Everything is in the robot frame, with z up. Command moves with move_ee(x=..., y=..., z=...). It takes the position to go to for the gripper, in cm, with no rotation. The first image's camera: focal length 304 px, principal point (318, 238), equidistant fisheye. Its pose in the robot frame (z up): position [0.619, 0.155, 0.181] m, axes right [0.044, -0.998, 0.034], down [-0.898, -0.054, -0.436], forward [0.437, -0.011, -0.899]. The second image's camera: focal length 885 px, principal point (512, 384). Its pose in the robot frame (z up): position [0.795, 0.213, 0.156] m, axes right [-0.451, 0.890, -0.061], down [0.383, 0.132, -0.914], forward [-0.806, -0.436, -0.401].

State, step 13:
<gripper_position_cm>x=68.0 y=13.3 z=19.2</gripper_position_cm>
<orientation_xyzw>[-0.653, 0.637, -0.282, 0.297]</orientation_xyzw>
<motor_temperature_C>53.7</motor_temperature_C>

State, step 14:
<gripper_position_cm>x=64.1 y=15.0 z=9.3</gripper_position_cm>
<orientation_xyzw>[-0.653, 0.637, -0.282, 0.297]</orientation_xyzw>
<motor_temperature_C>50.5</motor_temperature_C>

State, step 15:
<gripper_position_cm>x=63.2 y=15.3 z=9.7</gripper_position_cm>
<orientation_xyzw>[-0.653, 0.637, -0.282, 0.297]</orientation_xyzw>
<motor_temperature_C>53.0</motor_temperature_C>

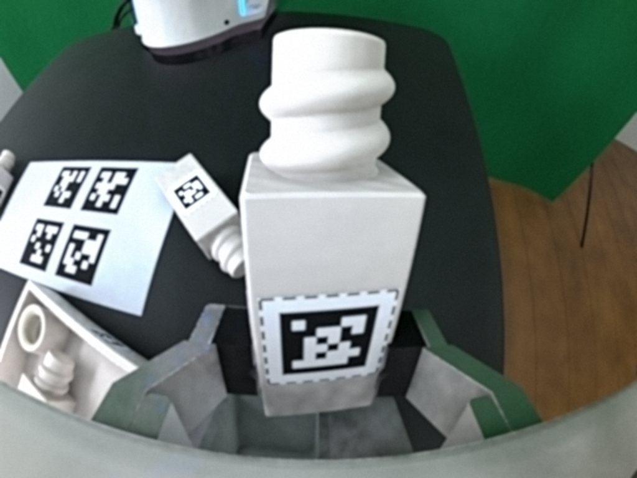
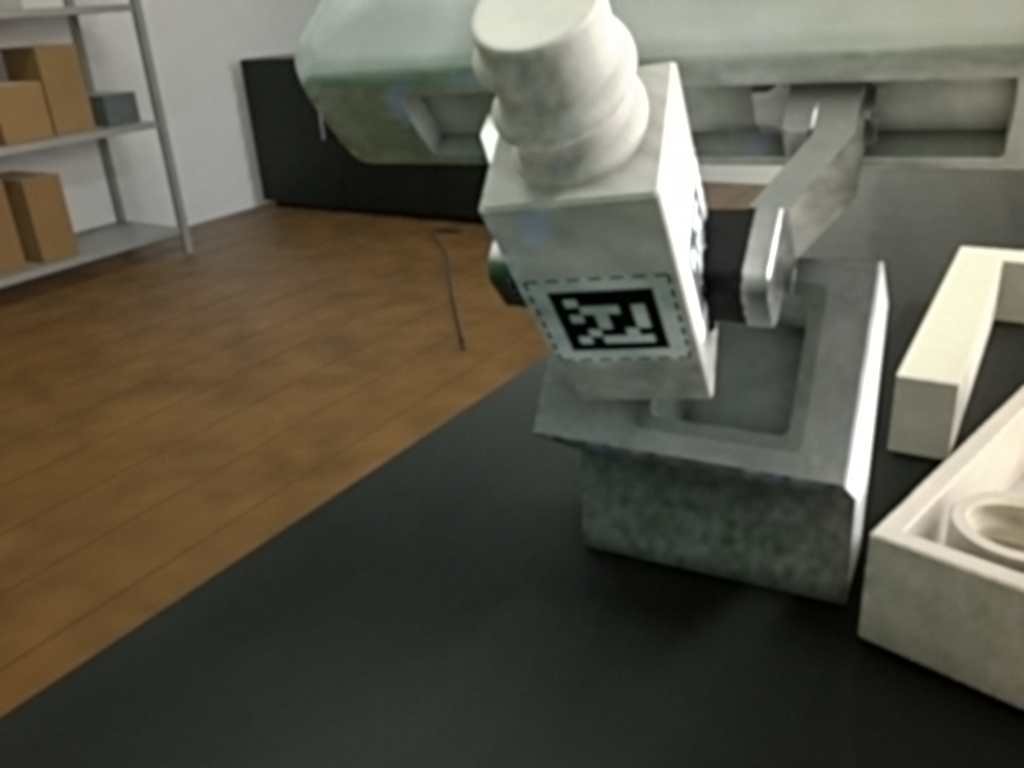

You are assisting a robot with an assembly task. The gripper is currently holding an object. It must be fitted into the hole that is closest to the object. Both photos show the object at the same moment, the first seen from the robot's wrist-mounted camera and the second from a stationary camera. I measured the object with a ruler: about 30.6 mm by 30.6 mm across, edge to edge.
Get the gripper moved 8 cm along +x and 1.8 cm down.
move_ee(x=71.2, y=15.3, z=7.9)
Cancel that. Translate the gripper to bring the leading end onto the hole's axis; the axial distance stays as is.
move_ee(x=63.1, y=16.6, z=9.9)
